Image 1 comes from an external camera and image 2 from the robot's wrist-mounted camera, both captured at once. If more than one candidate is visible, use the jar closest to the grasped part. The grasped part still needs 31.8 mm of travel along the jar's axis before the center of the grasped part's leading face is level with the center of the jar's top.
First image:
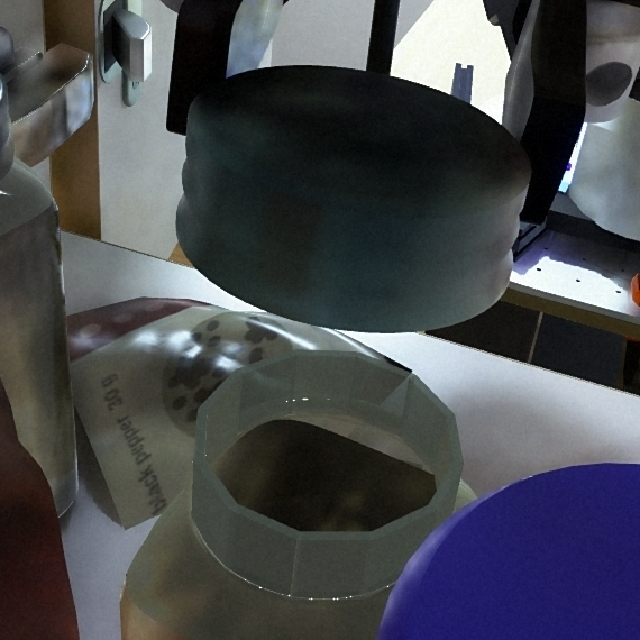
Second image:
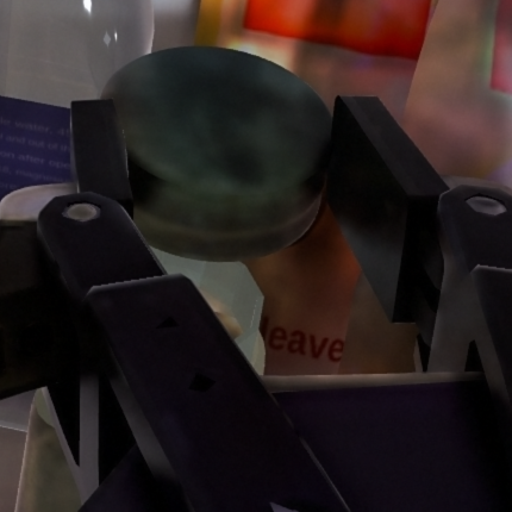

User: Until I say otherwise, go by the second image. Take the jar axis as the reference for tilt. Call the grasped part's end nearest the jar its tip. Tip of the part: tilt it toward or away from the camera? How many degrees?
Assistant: Toward, 7°
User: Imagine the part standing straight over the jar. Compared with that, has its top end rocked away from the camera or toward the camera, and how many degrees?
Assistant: Toward the camera, 7 degrees.
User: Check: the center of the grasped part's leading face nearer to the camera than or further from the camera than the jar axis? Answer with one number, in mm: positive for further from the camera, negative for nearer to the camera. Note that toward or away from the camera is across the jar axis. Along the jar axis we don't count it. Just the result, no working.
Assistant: -3.5
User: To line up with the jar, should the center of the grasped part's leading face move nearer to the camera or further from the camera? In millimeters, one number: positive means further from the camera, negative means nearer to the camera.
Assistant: 3.5
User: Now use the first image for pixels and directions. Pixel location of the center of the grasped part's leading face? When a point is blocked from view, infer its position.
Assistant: (348, 239)
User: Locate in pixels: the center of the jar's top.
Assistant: (331, 436)
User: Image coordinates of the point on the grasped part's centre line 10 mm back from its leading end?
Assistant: (360, 171)
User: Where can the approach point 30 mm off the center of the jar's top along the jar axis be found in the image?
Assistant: (353, 269)
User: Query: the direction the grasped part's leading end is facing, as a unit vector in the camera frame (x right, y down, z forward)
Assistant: [-0.20, 0.87, 0.44]
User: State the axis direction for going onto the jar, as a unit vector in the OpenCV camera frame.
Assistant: [-0.16, 0.82, 0.54]
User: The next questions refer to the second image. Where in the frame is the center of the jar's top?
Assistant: (171, 289)
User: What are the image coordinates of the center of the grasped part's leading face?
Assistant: (204, 176)
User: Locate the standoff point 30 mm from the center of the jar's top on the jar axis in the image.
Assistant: (192, 171)
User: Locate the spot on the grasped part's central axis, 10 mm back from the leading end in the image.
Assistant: (211, 135)
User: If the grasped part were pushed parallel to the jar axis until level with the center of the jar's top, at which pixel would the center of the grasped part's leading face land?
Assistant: (180, 302)
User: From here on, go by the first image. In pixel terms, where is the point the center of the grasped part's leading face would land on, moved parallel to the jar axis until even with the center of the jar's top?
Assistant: (325, 416)
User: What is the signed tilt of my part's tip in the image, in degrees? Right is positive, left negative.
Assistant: -2°
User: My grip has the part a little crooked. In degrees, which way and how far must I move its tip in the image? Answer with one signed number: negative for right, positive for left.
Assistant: -2°
